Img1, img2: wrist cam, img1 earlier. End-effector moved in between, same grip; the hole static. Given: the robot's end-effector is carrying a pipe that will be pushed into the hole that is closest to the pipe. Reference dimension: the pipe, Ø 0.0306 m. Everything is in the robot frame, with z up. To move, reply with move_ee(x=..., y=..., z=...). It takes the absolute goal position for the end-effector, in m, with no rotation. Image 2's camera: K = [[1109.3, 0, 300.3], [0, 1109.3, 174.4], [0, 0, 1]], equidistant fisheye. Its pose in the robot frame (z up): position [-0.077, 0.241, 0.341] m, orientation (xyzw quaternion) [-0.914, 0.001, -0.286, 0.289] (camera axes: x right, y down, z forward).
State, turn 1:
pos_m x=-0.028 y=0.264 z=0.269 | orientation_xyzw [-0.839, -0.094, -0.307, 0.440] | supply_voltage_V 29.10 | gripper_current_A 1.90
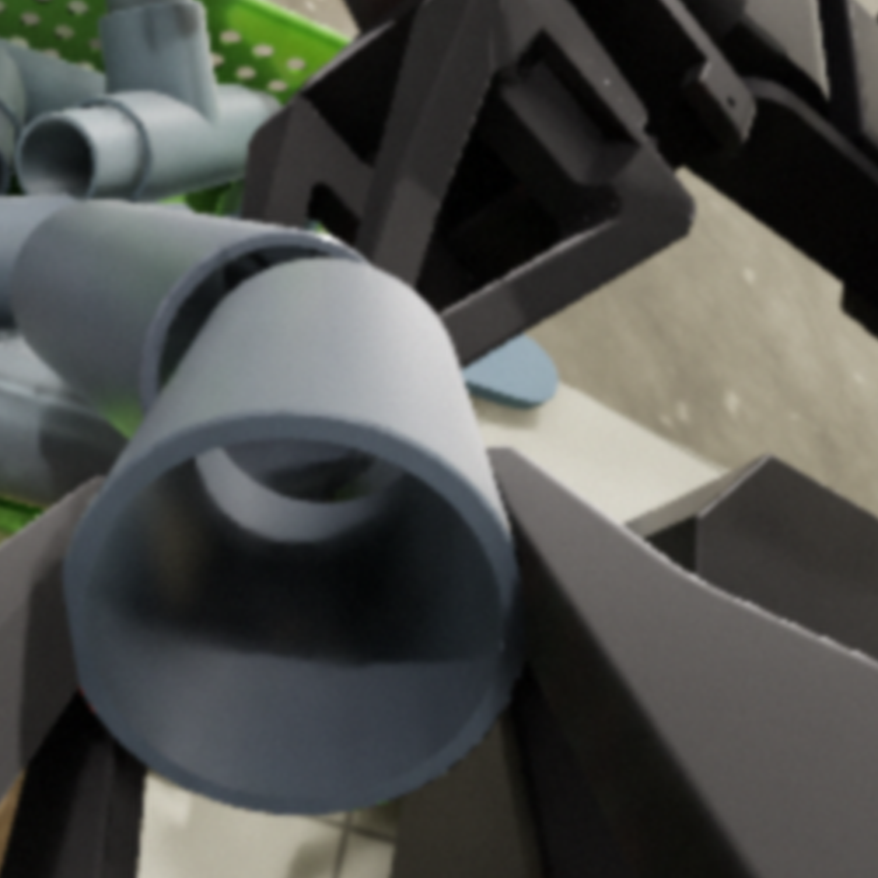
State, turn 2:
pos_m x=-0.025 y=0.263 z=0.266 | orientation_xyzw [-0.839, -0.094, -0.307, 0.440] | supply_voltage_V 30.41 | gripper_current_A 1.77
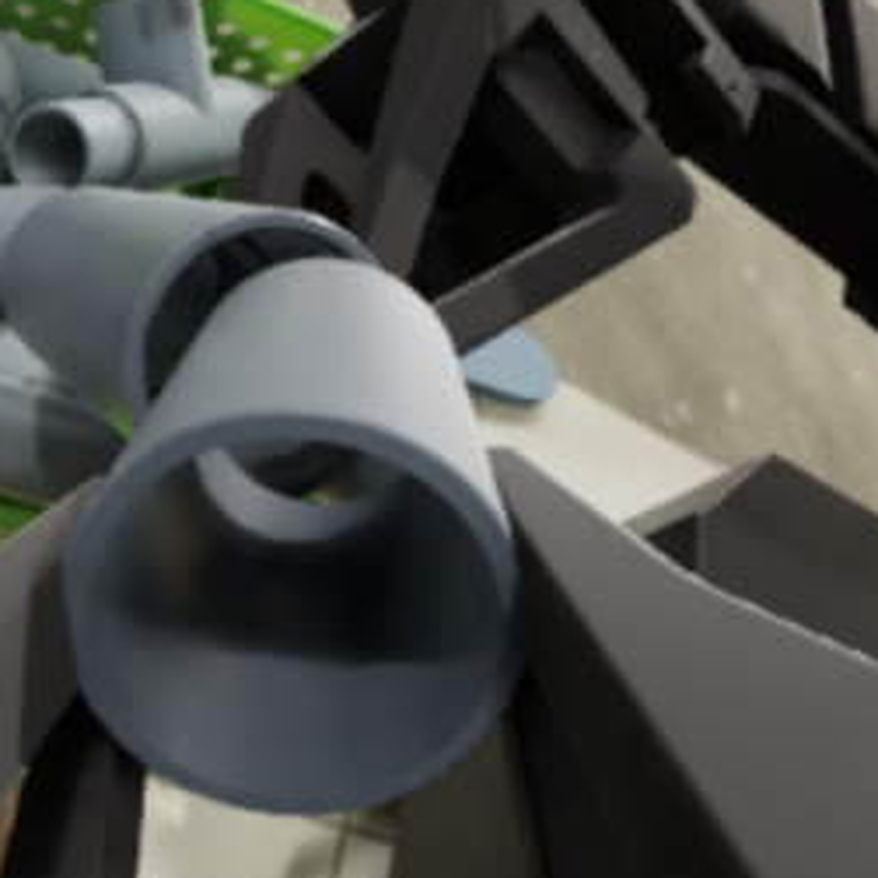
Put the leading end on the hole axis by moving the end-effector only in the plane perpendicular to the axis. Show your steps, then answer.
Now at x=-0.025 y=0.263 z=0.266
Move by x=0.000 y=0.001 z=0.000
x: -0.025 + 0.000 = -0.025
y: 0.263 + 0.001 = 0.264
z: 0.266 + 0.000 = 0.266
=> move_ee(x=-0.025, y=0.264, z=0.266)

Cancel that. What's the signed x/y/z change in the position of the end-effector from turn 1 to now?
x=0.003 y=-0.001 z=-0.003
